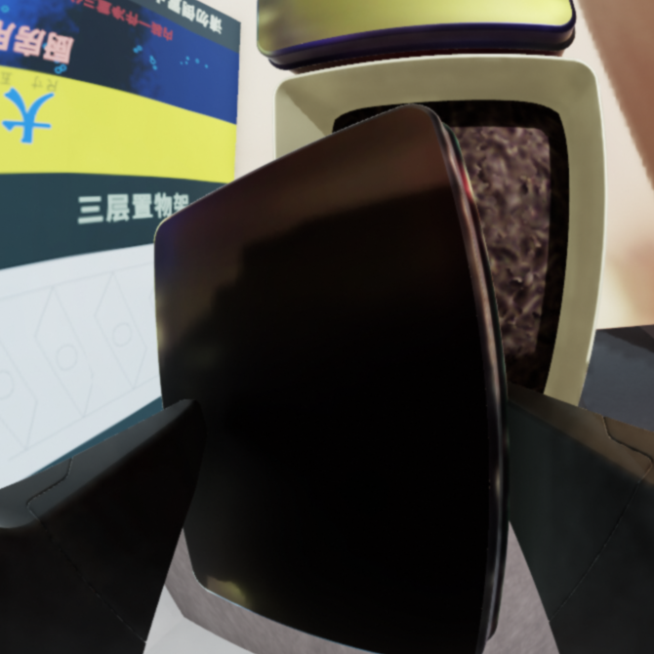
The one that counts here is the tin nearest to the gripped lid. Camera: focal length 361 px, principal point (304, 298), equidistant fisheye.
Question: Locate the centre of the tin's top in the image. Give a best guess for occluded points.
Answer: (428, 292)
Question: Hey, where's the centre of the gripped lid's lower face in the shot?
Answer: (304, 417)
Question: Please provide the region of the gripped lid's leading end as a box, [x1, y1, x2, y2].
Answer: [176, 112, 494, 644]
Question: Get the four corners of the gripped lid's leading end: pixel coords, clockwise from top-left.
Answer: (176, 227), (448, 112), (494, 644), (216, 574)
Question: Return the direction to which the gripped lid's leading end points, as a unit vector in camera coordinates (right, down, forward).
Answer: [0.57, 0.07, 0.82]
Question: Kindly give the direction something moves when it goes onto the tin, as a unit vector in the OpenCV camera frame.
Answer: [0.47, -0.21, 0.86]
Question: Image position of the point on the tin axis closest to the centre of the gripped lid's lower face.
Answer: (410, 315)
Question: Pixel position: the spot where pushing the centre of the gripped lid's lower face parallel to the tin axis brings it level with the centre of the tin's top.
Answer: (340, 381)
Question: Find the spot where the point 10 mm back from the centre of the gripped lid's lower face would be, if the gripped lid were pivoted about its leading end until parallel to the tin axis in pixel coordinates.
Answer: (283, 438)
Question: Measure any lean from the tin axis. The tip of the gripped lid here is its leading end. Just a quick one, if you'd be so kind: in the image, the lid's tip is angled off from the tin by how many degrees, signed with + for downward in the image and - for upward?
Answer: +15°
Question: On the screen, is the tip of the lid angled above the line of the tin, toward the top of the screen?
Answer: No
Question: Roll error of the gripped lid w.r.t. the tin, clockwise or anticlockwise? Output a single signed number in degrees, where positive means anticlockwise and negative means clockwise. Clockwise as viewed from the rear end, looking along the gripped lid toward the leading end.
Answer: 16
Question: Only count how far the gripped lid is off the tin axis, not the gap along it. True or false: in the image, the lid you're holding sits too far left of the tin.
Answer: True
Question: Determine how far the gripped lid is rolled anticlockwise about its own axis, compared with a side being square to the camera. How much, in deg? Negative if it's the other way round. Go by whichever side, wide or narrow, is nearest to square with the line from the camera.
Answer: -17
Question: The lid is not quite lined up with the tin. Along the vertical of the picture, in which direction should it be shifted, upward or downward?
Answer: Upward
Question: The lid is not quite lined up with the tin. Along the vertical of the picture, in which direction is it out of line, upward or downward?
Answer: Downward
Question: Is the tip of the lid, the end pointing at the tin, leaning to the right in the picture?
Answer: Yes
